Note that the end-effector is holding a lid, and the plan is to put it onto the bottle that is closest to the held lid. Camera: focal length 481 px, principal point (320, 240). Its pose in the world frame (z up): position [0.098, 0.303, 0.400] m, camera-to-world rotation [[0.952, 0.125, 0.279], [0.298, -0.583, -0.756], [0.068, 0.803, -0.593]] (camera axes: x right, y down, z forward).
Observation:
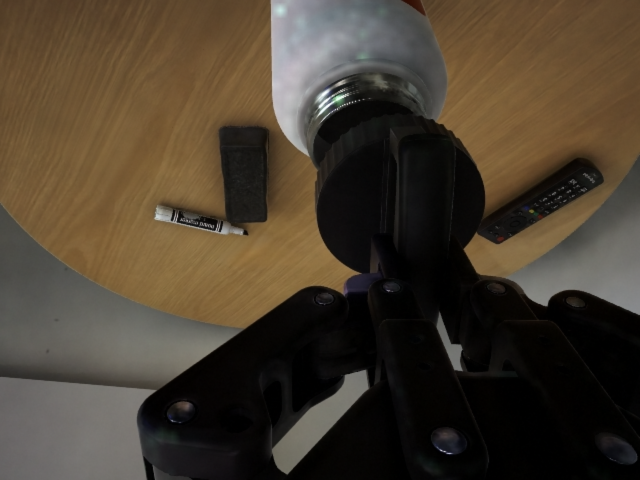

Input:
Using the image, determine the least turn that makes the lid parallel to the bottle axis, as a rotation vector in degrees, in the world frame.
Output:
[17, 8, 0]
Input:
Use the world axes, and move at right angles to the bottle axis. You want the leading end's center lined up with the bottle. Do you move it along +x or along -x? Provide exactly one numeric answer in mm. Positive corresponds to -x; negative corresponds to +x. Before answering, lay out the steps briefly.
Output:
Move right ≈ -6.9 mm, along [0.86, 0.52, 0.00]
Move farther from the camera ≈ 0.4 mm, along [0.52, -0.86, 0.00]
x: -6.9 × 0.86 + 0.4 × 0.52 = -5.7 mm
Final answer: 5.7
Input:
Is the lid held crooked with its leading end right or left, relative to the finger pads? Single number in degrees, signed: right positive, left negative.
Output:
-2
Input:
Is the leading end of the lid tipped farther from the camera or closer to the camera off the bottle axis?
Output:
farther
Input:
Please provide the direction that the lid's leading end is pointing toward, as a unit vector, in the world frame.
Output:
[0.14, -0.30, -0.94]
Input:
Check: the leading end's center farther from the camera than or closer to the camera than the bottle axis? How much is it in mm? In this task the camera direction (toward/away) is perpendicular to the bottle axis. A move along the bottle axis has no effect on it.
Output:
0.4 mm closer
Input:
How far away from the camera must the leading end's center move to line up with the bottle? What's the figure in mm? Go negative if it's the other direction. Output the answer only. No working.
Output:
0.4
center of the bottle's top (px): (368, 147)
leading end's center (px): (392, 188)
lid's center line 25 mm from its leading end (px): (401, 219)
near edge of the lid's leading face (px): (377, 115)
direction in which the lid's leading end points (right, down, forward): [-0.02, -0.57, 0.82]
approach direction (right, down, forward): [-0.07, -0.80, 0.59]
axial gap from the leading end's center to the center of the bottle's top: 29.0 mm
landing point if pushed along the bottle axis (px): (383, 143)
